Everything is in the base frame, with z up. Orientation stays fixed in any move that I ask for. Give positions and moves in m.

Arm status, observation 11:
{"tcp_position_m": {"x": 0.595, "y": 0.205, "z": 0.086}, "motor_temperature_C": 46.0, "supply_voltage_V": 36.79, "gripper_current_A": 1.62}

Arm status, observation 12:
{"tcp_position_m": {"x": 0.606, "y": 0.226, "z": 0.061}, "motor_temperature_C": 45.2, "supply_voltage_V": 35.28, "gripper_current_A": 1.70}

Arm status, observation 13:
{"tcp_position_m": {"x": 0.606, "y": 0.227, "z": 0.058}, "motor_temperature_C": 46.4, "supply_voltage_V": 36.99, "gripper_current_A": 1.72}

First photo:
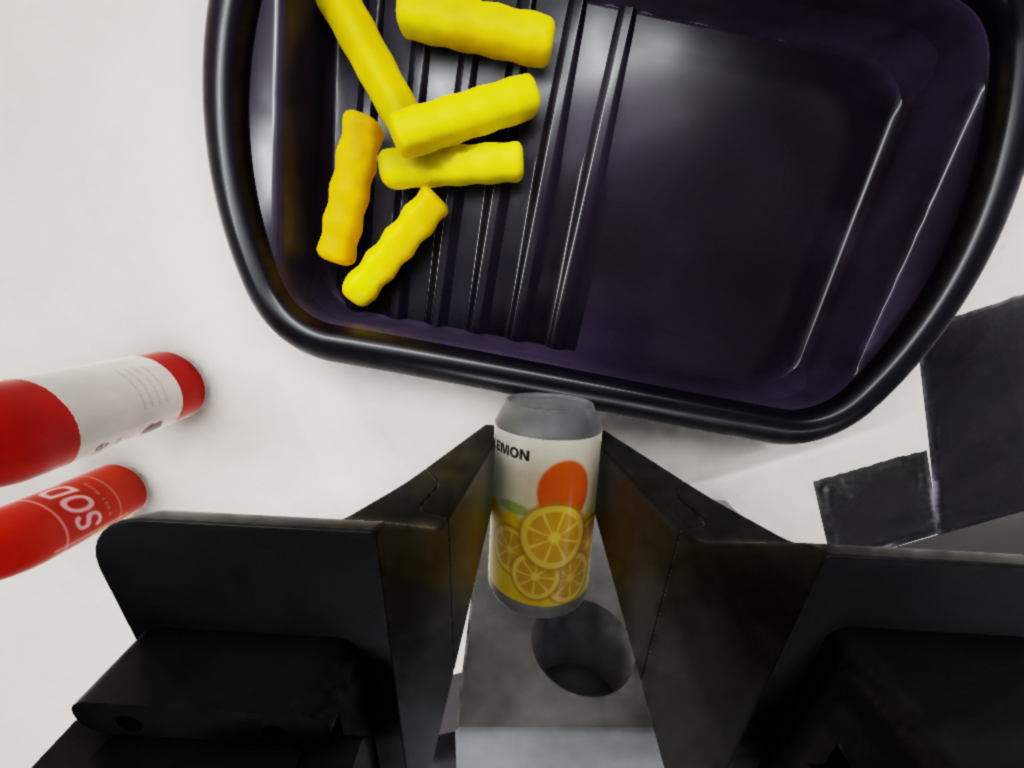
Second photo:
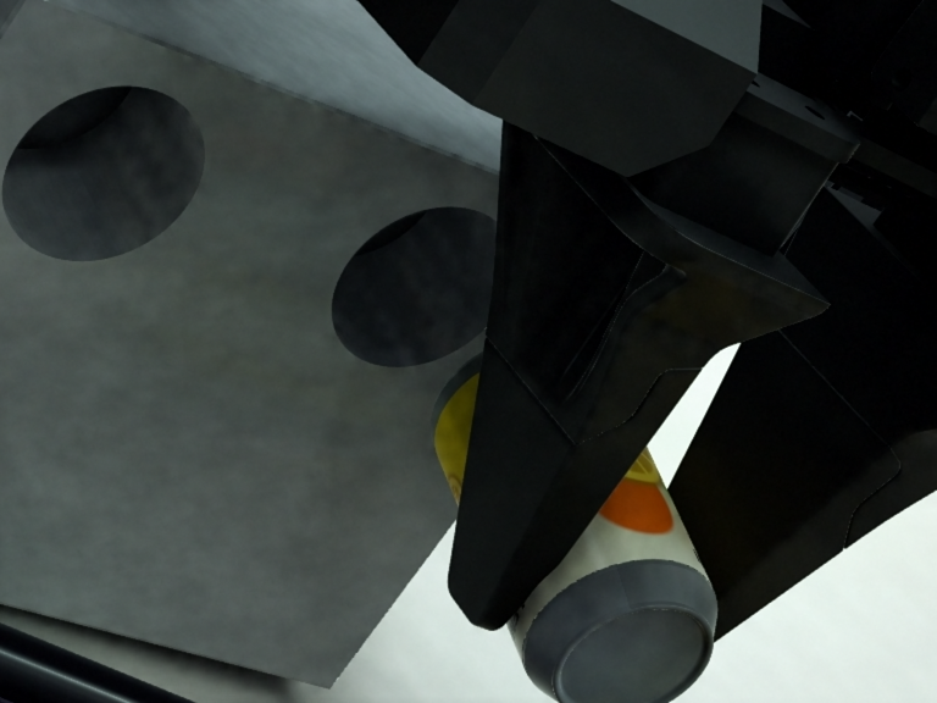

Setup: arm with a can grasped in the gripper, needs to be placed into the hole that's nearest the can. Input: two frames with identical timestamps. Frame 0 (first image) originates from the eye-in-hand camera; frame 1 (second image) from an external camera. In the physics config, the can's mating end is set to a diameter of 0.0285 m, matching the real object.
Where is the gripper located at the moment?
{"x": 0.606, "y": 0.227, "z": 0.058}

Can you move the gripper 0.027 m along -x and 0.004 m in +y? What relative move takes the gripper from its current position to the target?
{"x": -0.027, "y": 0.004, "z": 0.000}

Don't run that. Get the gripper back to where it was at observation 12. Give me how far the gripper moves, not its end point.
{"x": 0.000, "y": -0.001, "z": 0.003}
